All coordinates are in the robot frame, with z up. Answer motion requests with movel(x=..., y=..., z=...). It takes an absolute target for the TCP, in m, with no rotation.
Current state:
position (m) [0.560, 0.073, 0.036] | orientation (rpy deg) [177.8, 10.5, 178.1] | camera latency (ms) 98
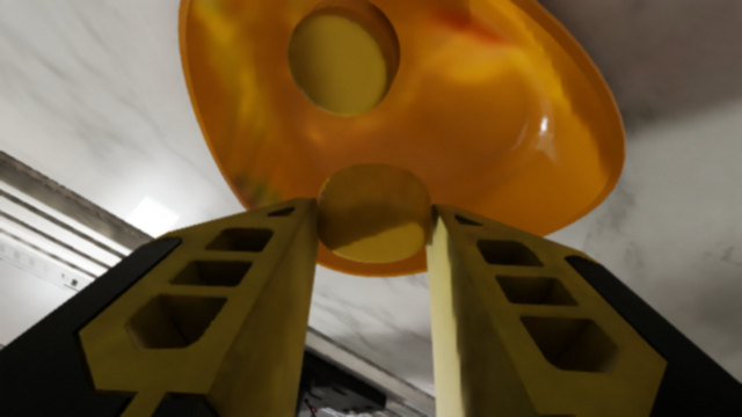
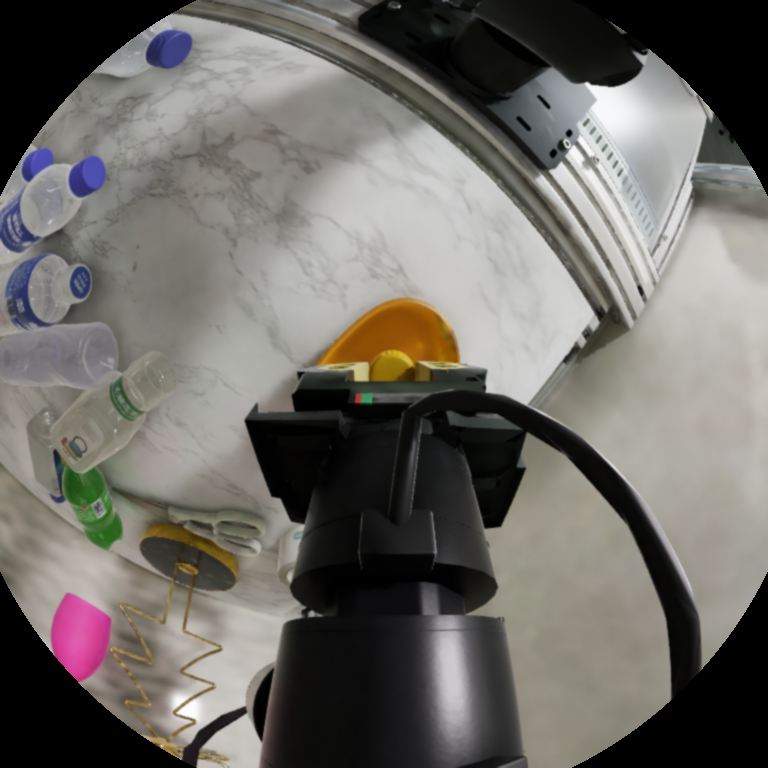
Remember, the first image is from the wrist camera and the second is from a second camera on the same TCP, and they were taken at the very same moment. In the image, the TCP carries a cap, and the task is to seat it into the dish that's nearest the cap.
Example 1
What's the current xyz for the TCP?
[0.560, 0.073, 0.036]
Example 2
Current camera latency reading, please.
98 ms
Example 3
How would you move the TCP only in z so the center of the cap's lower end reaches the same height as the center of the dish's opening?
movel(x=0.560, y=0.073, z=0.030)
